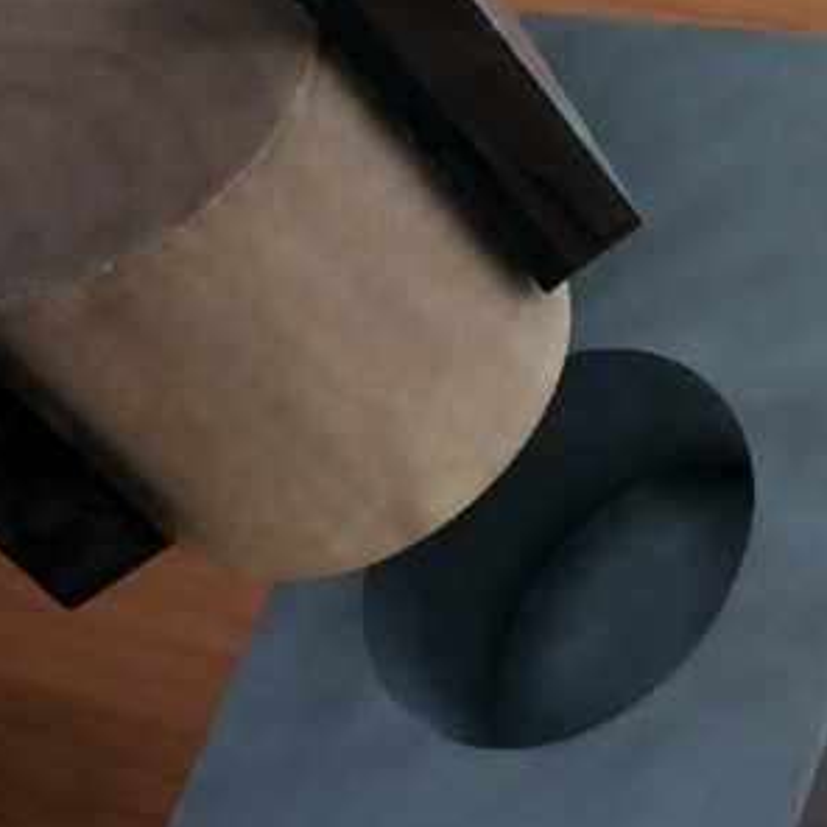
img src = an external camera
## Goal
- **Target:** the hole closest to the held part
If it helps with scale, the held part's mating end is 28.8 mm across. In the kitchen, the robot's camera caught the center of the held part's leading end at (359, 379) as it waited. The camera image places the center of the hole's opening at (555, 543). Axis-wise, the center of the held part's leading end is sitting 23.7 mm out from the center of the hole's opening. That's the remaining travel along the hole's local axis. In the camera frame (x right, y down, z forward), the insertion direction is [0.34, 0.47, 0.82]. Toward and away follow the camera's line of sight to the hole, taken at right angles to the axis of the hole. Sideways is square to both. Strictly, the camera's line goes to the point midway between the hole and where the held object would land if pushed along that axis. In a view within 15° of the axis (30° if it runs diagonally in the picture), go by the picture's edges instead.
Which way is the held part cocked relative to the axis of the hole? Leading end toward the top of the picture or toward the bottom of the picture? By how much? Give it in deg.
down, 5 degrees

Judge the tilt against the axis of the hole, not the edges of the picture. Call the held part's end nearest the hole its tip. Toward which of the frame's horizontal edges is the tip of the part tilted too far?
Toward the bottom edge

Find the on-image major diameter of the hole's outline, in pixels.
448 px

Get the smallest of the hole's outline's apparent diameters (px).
334 px

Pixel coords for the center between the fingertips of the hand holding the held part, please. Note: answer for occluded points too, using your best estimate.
(316, 321)

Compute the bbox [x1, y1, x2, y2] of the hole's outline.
[361, 349, 753, 749]

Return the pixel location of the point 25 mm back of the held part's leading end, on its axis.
(135, 139)

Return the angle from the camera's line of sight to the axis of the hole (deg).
40 degrees

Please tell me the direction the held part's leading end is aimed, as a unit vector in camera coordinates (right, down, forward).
[0.31, 0.54, 0.78]

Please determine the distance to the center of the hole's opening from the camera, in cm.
23.1 cm

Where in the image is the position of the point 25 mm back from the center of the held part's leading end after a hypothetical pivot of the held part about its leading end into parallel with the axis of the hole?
(114, 171)

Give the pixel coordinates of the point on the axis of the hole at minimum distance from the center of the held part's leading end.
(364, 381)

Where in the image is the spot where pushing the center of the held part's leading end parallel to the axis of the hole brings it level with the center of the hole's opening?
(550, 542)
